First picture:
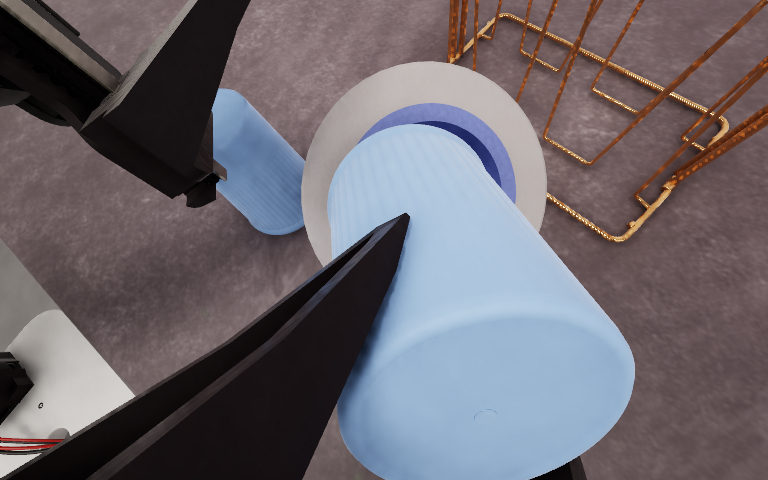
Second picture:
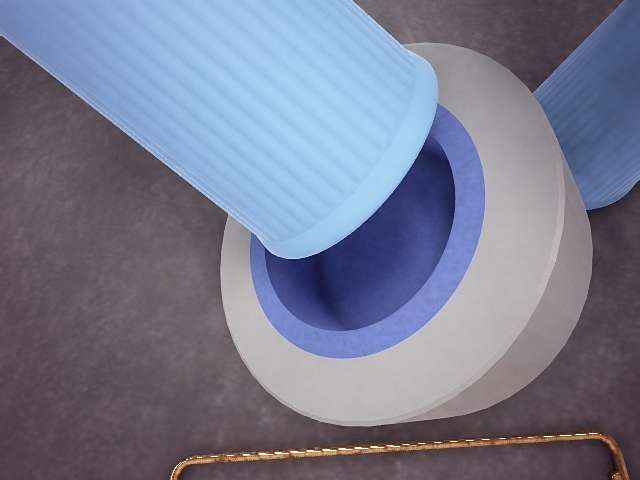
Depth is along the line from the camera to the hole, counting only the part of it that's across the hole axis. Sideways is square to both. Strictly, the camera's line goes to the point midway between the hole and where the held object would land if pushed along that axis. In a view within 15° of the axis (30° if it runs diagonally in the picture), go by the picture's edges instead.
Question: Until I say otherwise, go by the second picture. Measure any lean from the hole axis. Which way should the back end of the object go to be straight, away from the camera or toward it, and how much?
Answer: Toward the camera, 18 degrees.
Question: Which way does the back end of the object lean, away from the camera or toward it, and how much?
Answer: Away from the camera, 18 degrees.
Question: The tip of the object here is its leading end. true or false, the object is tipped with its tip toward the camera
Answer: true
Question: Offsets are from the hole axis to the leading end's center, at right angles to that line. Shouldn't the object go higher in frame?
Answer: No
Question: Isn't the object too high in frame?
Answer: Yes
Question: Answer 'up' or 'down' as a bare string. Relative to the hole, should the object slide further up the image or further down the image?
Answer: down
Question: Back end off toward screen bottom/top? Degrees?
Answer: Toward screen top, 5°
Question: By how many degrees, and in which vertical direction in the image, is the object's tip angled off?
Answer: 5° down
